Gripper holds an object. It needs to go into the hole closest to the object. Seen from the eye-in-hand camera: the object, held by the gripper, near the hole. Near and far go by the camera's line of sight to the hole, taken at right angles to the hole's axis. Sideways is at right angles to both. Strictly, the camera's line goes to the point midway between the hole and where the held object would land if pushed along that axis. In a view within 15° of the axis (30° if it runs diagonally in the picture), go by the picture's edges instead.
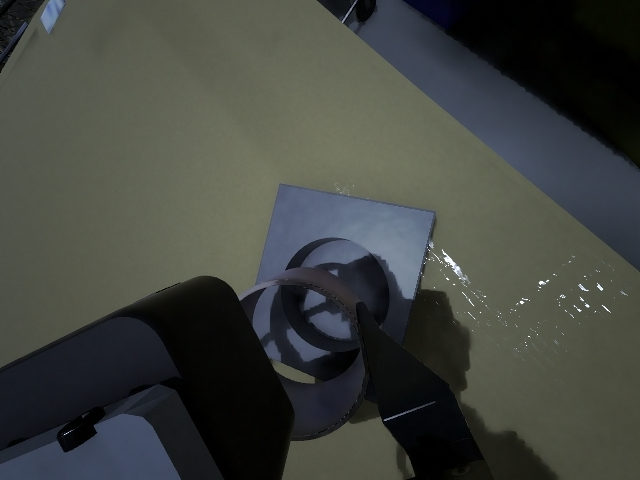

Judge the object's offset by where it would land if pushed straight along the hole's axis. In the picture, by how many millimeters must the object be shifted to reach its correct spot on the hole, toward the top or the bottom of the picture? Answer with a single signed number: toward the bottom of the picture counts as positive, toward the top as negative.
-12 mm

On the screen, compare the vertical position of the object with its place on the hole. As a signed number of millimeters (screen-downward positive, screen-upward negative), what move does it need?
-12 mm

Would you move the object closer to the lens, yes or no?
Yes

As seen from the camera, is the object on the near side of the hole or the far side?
far

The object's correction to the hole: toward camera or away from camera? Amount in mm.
Toward camera, 21 mm.

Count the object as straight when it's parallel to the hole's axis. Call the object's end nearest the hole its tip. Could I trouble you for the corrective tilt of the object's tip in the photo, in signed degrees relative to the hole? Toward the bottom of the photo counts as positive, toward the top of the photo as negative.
+10.1°

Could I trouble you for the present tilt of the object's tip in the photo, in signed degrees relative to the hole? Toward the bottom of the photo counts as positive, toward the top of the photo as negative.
-10.1°

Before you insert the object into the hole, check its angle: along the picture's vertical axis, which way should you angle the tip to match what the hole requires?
Down

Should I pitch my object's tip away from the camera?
No.
